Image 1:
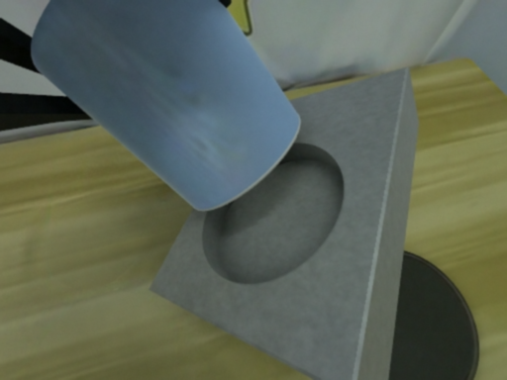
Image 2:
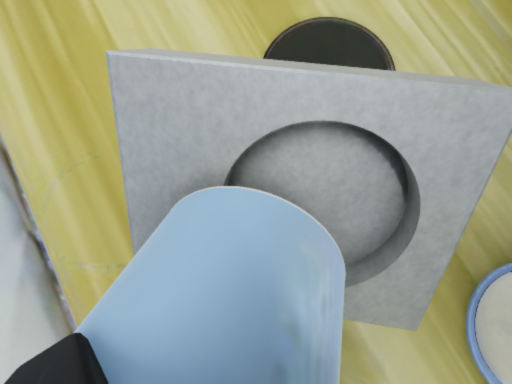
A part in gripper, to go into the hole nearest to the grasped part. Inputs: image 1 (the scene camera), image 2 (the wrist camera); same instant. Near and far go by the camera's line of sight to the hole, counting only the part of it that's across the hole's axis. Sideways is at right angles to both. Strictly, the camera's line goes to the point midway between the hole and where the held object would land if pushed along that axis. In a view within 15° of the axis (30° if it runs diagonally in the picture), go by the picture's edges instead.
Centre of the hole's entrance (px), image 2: (315, 217)
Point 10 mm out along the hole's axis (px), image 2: (316, 231)
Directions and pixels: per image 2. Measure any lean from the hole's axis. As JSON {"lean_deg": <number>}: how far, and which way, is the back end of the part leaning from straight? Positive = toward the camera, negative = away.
{"lean_deg": -9}
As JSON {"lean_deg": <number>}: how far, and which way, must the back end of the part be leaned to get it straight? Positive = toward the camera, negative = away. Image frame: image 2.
{"lean_deg": 9}
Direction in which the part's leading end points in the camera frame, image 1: [0.61, 0.65, 0.45]
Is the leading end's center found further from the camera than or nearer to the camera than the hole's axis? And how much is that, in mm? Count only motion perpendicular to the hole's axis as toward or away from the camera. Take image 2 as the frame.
21 mm further
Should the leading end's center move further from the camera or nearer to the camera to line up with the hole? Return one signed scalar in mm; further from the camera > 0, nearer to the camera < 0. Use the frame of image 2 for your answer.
-21
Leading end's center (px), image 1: (242, 158)
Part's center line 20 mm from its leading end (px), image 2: (234, 300)
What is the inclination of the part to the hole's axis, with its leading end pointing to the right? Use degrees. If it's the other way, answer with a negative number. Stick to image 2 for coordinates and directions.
8
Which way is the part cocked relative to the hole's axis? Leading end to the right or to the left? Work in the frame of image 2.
Right
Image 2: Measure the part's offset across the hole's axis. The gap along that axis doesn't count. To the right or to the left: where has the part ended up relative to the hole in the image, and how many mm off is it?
To the left, 26 mm
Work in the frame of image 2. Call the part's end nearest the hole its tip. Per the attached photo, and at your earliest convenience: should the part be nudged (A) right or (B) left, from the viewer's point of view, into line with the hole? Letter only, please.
A
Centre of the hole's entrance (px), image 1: (263, 203)
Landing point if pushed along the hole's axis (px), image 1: (250, 167)
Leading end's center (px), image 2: (249, 261)
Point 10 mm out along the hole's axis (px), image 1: (252, 192)
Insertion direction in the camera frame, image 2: [0.13, -0.45, 0.88]
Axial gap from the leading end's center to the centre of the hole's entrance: 8 mm
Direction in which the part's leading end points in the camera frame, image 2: [0.27, -0.56, 0.78]
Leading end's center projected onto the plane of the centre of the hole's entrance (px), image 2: (252, 249)
